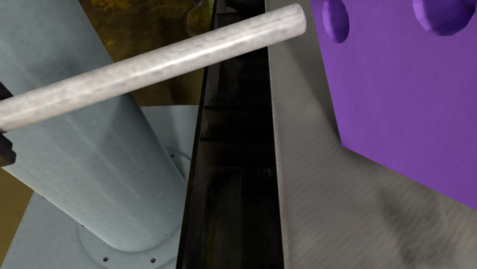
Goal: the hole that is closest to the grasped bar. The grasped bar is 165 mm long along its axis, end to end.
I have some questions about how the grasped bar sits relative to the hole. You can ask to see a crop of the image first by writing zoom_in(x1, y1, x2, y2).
zoom_in(180, 0, 400, 220)
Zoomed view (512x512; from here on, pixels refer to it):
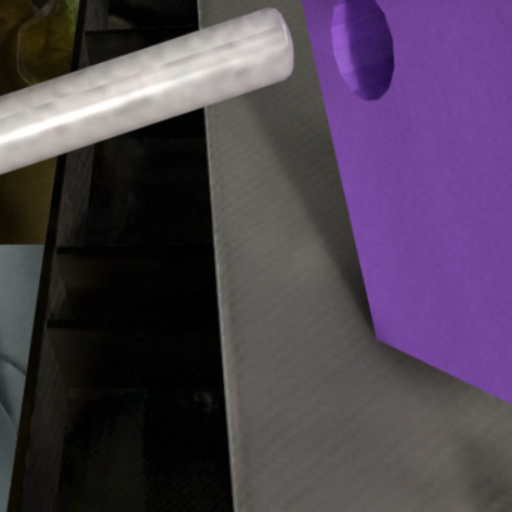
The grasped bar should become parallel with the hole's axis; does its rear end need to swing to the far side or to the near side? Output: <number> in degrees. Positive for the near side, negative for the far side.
9
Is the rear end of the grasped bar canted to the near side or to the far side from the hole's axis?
Far side
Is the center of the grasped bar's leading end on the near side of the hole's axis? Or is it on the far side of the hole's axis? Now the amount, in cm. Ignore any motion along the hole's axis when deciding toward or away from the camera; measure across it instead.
0.3 cm to the near side
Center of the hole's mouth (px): (361,46)
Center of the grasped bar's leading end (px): (284,41)
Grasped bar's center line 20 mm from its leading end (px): (136,88)
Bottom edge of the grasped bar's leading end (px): (292,77)
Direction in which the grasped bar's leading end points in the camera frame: [0.95, -0.31, 0.02]
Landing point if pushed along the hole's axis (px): (367,12)
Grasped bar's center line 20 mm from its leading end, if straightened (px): (141,90)
